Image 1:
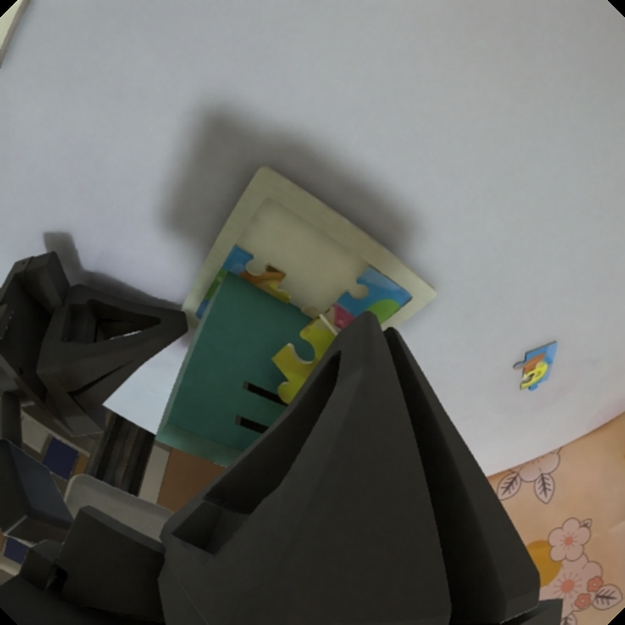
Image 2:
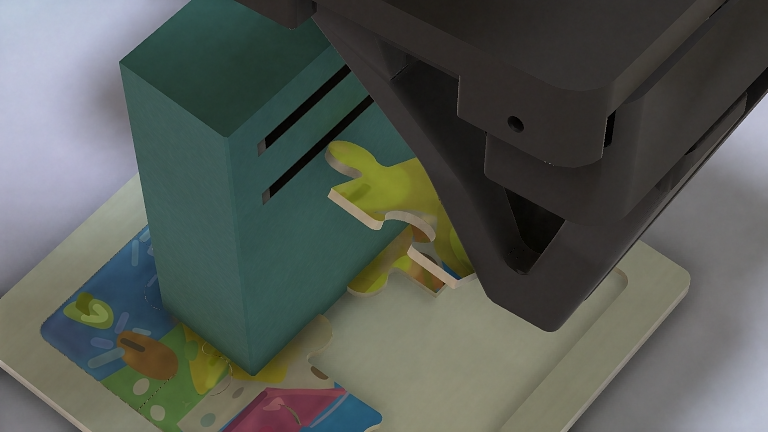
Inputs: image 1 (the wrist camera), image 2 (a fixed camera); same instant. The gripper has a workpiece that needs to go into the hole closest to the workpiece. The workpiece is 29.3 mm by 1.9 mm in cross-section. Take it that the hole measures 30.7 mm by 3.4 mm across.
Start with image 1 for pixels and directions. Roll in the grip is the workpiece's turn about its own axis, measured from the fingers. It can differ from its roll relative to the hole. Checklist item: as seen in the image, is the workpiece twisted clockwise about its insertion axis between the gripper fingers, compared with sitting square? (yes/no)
Yes

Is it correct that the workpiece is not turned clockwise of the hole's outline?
No

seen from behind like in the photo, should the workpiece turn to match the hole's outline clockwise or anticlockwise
anticlockwise
